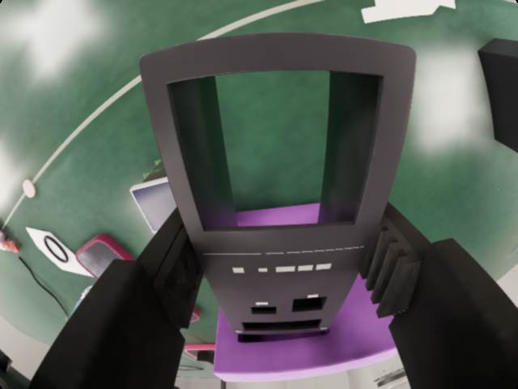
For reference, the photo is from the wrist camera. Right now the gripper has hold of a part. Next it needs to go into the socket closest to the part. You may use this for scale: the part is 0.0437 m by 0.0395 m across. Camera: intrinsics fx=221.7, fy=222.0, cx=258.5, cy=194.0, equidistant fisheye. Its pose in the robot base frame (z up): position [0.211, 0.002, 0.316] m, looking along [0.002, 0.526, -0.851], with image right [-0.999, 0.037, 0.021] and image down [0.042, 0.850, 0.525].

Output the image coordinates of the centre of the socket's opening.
x=280, y=298
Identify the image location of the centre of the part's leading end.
x=279, y=291
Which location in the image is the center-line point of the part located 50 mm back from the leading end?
x=280, y=209
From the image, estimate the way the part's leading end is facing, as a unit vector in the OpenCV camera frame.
[0.07, 0.80, 0.59]
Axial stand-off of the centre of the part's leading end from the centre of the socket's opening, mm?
6.1 mm
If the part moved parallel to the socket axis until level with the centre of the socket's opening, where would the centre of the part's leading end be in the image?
x=280, y=297
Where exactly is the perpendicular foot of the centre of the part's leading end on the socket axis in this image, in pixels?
x=279, y=291
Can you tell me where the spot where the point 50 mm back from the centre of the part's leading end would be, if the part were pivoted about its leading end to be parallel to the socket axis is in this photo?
x=270, y=203
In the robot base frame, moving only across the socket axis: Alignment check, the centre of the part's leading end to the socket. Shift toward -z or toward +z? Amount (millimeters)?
+z, 0.5 mm
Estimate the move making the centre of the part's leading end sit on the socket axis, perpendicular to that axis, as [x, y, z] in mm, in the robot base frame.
[0.0, 0.0, 0.5]
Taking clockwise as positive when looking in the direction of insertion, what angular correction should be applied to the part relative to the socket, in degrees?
-2.4°
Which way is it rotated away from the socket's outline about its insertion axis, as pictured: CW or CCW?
CW
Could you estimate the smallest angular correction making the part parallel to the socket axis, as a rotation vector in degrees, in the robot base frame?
[4, 0, 3]
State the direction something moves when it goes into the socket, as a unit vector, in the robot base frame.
[-0.08, 1.00, 0.00]
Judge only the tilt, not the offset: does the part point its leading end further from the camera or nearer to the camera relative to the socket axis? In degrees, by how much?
further, 4.5°
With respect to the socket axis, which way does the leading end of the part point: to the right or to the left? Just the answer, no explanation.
left
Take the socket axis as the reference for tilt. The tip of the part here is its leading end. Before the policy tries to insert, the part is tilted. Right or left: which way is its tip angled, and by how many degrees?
Left, 3.0 degrees
